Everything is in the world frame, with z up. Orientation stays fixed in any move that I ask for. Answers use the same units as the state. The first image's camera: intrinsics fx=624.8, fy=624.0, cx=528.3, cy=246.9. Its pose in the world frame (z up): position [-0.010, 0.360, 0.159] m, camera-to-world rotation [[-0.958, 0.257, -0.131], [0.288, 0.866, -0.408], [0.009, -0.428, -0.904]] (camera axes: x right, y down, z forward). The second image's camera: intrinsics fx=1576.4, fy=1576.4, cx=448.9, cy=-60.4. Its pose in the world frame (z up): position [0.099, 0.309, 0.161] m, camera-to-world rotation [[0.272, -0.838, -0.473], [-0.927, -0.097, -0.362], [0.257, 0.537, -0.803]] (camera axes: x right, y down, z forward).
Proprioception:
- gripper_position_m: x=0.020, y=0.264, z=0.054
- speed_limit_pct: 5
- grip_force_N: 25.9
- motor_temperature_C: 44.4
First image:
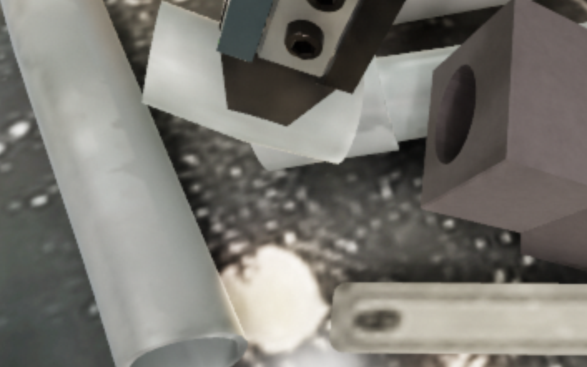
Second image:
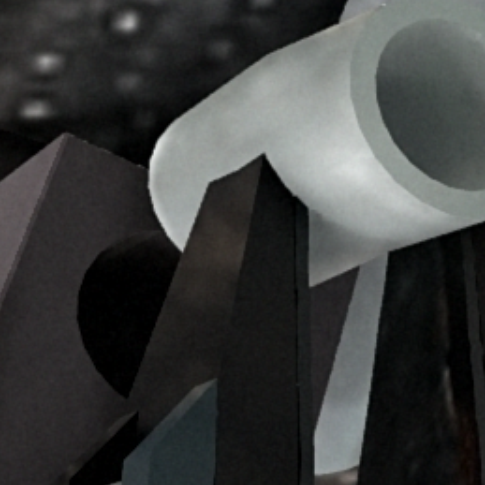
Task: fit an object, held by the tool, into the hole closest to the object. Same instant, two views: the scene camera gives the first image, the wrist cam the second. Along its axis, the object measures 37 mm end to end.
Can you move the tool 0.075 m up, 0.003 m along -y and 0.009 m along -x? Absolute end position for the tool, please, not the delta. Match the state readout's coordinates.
x=0.011, y=0.261, z=0.129
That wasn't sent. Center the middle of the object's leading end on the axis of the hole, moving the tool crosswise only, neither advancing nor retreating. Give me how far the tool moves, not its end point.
x=-0.005, y=-0.002, z=0.007
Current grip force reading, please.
25.9 N
